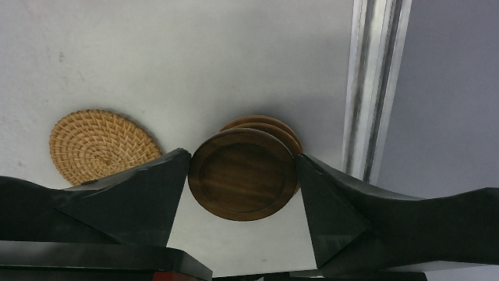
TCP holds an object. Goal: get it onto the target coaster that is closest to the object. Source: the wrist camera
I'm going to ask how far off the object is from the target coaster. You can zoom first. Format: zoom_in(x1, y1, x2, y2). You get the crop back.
zoom_in(130, 60, 340, 270)
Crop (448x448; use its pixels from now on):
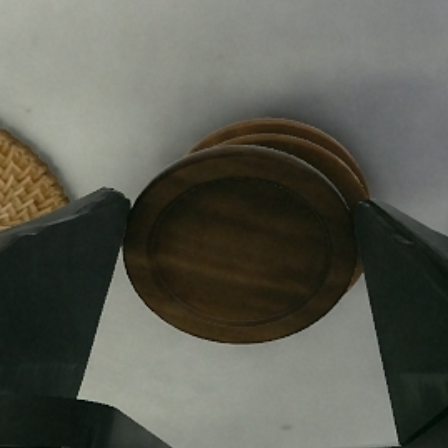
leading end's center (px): (240, 248)
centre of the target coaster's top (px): (267, 241)
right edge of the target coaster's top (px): (376, 240)
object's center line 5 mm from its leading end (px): (240, 256)
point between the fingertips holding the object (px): (242, 190)
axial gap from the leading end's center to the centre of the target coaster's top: 7.8 mm
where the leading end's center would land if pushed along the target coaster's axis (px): (241, 238)
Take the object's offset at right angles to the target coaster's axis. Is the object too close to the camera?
Yes.
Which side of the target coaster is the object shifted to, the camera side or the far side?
The camera side, 1.8 mm.
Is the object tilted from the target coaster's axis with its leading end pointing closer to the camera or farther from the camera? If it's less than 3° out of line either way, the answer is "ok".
ok
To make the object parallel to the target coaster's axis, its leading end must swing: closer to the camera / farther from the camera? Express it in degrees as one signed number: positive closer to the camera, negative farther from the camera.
-1
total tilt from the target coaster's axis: 1°
